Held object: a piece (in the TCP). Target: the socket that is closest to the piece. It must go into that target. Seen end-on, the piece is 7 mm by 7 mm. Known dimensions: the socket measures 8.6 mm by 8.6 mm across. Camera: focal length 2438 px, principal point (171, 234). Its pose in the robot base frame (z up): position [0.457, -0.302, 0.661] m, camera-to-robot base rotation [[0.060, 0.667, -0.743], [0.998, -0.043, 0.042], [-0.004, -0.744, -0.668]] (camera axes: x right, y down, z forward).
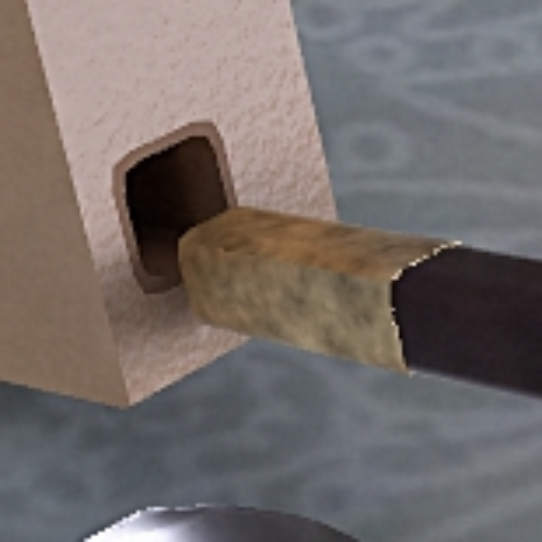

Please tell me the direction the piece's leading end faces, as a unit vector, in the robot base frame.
[-0.70, -0.57, -0.43]
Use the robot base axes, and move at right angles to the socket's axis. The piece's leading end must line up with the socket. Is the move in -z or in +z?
+z
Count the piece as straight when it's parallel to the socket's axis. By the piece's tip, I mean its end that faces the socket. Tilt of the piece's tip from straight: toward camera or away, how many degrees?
Away, 2°
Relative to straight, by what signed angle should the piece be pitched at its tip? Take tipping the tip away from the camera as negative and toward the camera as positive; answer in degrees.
+2°
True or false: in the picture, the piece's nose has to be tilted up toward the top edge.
False
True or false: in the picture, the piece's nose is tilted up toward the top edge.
True
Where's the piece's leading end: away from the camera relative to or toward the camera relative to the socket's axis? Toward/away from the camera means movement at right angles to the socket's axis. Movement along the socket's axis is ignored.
away
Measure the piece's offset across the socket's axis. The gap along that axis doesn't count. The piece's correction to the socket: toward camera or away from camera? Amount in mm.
Toward camera, 2.3 mm.
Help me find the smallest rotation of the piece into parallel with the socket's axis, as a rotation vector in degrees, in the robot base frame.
[-1, -1, 3]
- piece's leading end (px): (214, 263)
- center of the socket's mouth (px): (178, 206)
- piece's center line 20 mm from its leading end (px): (414, 304)
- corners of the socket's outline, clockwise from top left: (117, 170), (209, 126), (237, 241), (147, 287)
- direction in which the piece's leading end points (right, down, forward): [-0.61, -0.12, 0.79]
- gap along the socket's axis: 1.8 mm
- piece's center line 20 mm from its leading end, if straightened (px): (425, 294)
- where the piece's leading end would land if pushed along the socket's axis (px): (196, 260)
